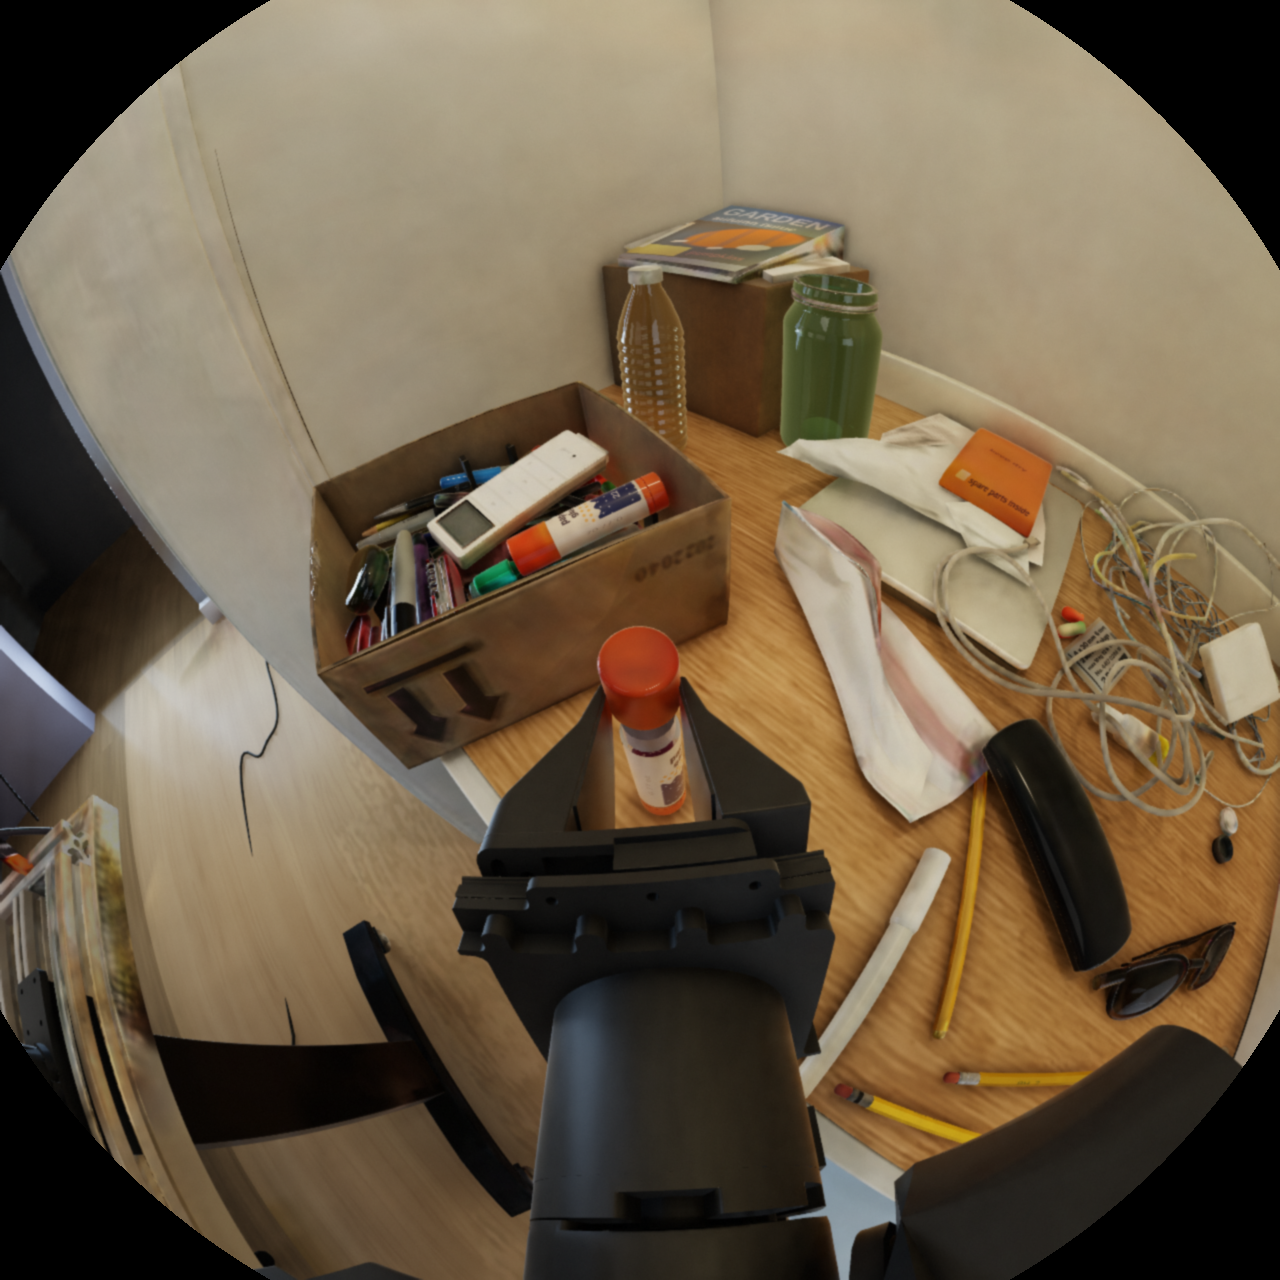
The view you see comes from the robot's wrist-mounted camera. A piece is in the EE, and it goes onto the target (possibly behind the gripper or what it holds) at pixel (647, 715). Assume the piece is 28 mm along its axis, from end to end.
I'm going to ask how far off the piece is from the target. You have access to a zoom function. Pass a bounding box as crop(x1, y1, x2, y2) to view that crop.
crop(560, 610, 720, 770)
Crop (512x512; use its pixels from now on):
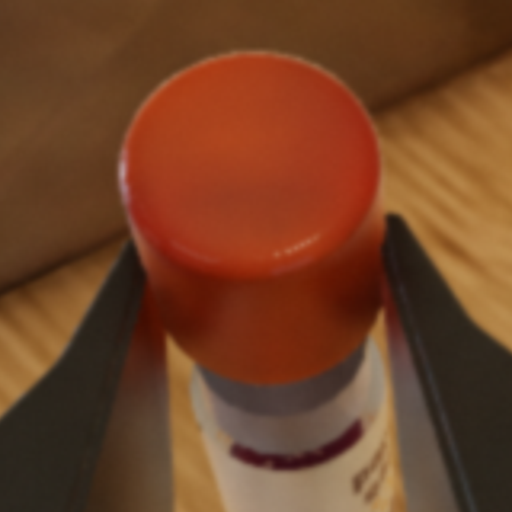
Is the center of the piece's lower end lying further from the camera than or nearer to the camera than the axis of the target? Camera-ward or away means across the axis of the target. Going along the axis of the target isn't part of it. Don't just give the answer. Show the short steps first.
Leading end at x=269, y=276, target at x=279, y=338
Gap along the axis ≈ 18.1 mm
Pushed straight on, it lands at x=281, y=352
Its miss has a component of 14.6 px nearer to the camera
Scale that way ≈ 7.02 px/mm
Offset = 14.6 / 7.02 = 2.1 mm
So: nearer
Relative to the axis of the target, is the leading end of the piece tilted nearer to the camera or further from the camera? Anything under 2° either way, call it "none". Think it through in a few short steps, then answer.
Leading end at x=269, y=276
20 mm back along its center line: x=258, y=192
If it were straight, that would be at x=254, y=176
The difference has a component of 15.6 px nearer to the camera
At about 7.9 px/mm, that's 15.6 / 7.9 = 2.0 mm
Its rear end leans asin(2.0 / 20) = 6° that way, so its leading end points further from the camera
So: further
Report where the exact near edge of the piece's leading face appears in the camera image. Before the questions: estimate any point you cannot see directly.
x=286, y=384
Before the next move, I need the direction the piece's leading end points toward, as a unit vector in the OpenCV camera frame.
[0.06, 0.53, 0.84]
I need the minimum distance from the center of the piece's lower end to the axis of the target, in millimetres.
2.1
